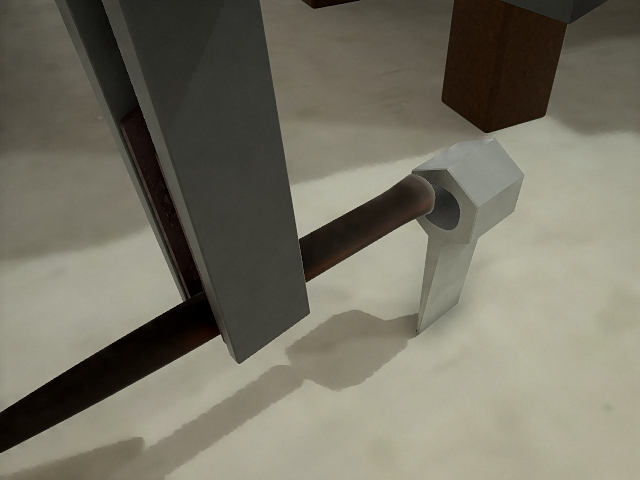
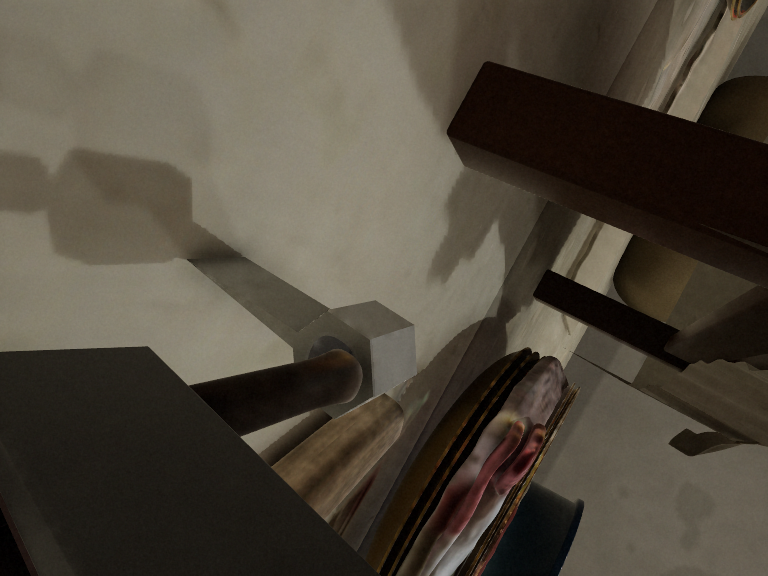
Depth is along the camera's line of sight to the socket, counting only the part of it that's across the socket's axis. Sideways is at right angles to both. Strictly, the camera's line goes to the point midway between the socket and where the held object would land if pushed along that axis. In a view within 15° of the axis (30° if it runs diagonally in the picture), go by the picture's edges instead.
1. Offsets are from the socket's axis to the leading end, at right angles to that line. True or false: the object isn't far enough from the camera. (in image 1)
True
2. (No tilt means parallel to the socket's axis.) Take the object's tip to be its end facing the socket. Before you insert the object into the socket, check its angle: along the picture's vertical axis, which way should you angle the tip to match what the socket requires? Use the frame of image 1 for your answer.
Up
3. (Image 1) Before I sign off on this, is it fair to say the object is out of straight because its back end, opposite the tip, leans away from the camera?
Yes
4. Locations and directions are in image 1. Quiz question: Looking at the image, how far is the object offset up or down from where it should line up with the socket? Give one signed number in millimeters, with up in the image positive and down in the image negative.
+6.2 mm
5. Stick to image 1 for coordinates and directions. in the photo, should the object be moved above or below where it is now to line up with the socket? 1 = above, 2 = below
2
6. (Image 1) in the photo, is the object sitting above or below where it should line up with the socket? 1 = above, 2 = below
1
